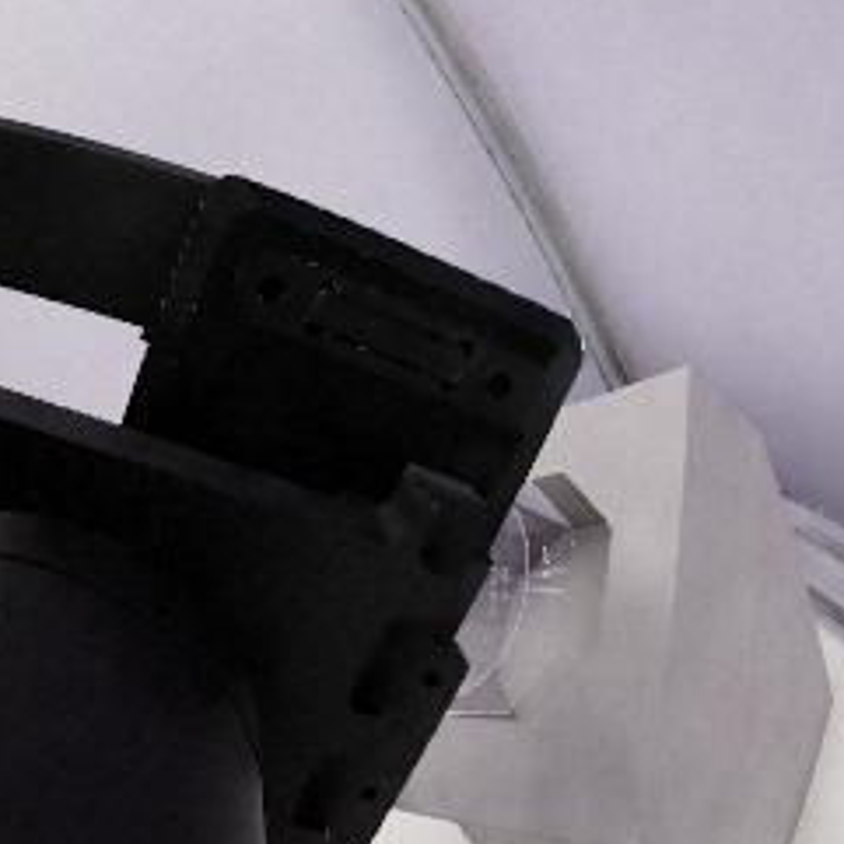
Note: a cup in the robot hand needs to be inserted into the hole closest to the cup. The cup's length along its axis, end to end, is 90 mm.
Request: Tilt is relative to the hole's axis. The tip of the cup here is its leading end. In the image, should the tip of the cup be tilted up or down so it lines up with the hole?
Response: down
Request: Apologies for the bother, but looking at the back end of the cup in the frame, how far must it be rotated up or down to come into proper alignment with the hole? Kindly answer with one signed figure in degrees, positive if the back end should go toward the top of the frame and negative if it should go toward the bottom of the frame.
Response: +8.8°
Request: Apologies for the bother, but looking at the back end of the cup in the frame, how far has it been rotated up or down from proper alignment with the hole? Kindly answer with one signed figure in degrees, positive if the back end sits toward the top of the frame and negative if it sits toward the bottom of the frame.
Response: -8.8°
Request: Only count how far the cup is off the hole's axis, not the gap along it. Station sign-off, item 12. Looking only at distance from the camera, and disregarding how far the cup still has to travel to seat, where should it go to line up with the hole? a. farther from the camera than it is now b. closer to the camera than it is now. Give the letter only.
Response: a
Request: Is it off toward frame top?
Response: No
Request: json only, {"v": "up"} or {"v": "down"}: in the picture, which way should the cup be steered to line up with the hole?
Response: {"v": "up"}
